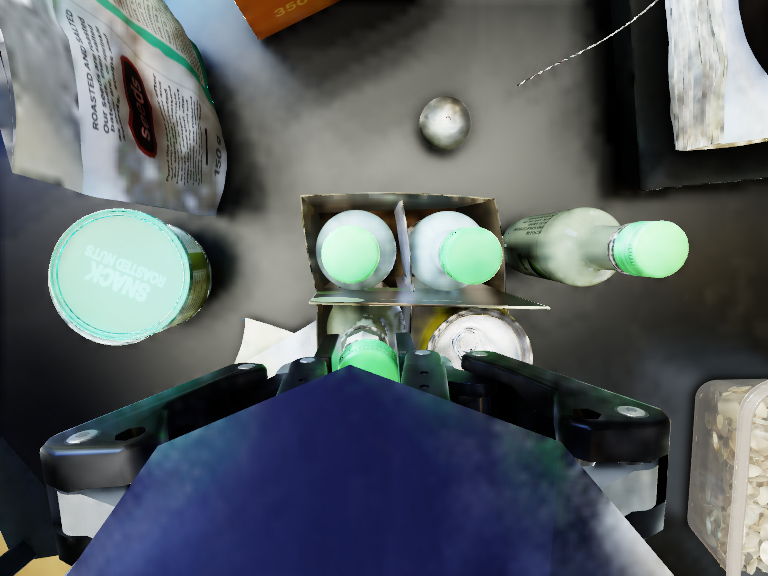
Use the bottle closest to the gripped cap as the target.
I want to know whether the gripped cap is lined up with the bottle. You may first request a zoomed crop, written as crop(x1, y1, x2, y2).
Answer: crop(330, 300, 430, 400)
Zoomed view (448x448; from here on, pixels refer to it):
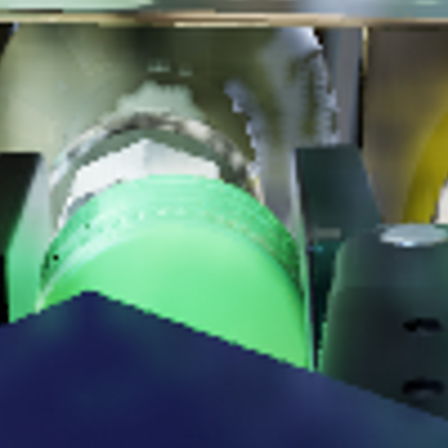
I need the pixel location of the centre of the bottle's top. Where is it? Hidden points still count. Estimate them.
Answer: [146, 268]
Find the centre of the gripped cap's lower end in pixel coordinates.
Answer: [174, 304]
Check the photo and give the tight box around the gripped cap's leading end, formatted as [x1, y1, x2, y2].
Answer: [37, 171, 310, 435]
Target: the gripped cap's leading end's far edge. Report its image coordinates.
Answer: [163, 436]
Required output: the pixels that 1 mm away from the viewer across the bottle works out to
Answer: 9.7
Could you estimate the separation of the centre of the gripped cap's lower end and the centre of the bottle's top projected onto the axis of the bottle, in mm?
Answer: 12.8
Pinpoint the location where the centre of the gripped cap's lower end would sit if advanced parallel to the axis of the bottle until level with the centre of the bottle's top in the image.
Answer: [176, 266]
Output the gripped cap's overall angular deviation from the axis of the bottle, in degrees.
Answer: 0
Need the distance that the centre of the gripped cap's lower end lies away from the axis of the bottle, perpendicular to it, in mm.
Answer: 3.0
